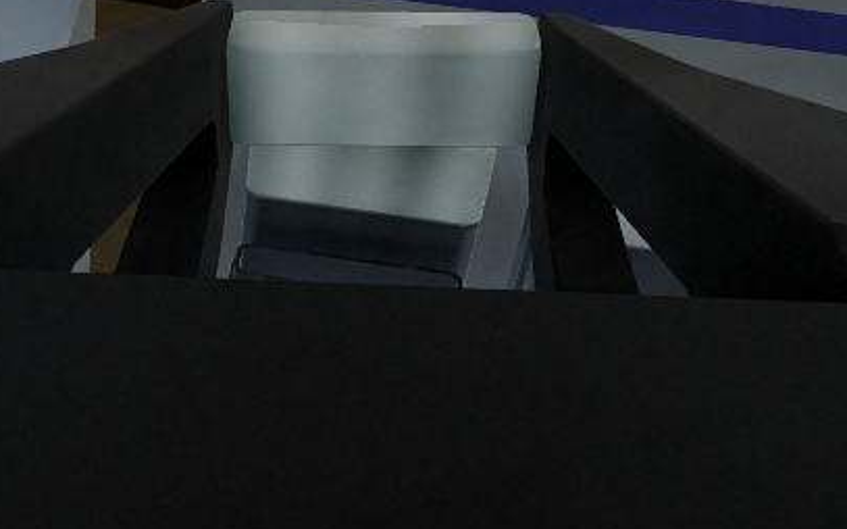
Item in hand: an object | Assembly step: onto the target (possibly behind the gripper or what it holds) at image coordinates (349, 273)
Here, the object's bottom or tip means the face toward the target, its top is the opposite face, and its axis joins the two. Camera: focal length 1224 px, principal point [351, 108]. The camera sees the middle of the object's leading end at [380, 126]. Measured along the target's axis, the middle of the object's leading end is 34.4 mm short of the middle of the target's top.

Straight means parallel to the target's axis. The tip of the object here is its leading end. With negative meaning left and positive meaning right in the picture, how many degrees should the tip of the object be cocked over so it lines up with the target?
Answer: -7.2°

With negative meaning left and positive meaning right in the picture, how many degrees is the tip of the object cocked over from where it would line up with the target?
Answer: 7.2°

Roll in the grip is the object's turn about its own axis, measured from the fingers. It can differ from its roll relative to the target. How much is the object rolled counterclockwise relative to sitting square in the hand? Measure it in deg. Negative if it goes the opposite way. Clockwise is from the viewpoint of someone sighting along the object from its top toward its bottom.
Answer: 2.2

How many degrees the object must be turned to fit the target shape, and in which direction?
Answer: 3.7° clockwise

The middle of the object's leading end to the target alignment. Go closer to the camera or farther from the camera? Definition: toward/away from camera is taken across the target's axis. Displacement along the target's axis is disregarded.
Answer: farther

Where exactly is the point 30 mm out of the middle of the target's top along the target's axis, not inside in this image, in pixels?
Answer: [382, 83]

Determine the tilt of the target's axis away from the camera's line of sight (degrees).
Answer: 48.9°

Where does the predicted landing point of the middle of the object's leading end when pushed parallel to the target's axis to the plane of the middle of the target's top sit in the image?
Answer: [338, 356]

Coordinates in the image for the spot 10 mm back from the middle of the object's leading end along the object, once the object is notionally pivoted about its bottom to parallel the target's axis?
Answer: [394, 46]
